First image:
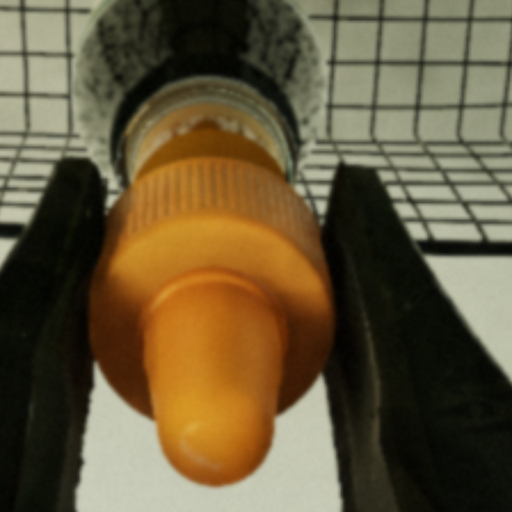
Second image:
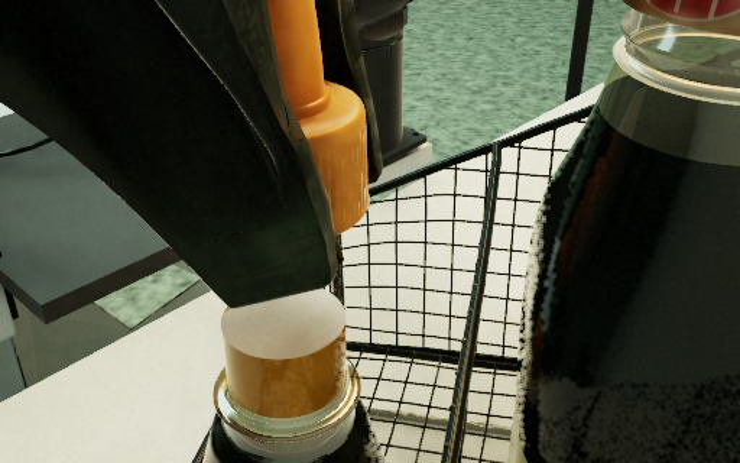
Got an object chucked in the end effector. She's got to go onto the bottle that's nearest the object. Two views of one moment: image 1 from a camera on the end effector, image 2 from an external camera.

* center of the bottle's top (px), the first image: (210, 205)
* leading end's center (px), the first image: (209, 265)
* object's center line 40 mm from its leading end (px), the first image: (218, 425)
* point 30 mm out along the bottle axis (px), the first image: (217, 286)
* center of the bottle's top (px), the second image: (283, 318)
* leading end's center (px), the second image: (285, 203)
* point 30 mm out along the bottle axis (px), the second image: (274, 189)
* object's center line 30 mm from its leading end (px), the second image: (275, 48)
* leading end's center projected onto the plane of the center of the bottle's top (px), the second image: (291, 316)
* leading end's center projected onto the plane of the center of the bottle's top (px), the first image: (203, 197)
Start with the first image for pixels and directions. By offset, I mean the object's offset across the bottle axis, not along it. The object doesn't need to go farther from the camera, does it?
Yes, it does.
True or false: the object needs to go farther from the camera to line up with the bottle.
True
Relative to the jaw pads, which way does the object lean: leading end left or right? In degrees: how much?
left, 0.4 degrees
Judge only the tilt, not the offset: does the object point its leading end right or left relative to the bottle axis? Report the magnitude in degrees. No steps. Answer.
right, 0.6 degrees
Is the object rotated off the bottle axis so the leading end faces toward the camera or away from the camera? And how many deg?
0.0 degrees
